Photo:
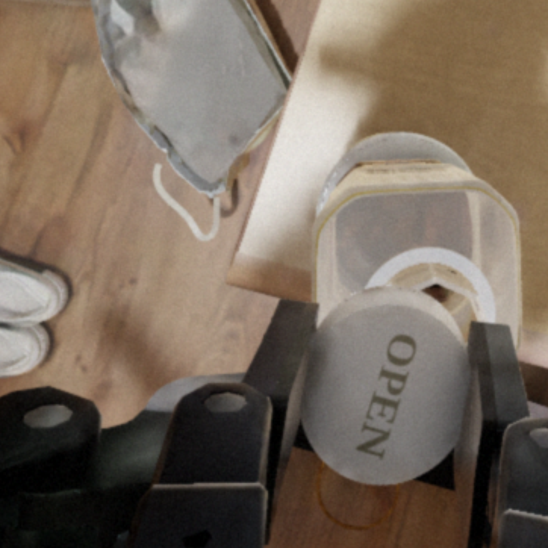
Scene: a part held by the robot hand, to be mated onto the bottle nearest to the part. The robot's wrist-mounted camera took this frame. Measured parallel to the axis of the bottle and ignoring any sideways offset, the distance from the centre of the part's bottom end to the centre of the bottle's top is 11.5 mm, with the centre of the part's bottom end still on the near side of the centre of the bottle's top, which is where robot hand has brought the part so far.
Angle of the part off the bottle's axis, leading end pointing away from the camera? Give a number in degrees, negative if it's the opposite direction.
4
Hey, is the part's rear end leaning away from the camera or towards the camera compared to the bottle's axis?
towards
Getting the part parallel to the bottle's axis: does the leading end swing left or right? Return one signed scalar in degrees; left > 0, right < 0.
1
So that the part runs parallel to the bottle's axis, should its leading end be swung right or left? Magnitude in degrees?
1° left
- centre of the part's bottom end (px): (386, 366)
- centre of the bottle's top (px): (433, 339)
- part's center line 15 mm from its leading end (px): (386, 386)
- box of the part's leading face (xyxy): [305, 285, 465, 450]
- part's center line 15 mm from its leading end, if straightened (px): (388, 392)
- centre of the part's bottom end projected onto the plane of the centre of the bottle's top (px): (386, 349)
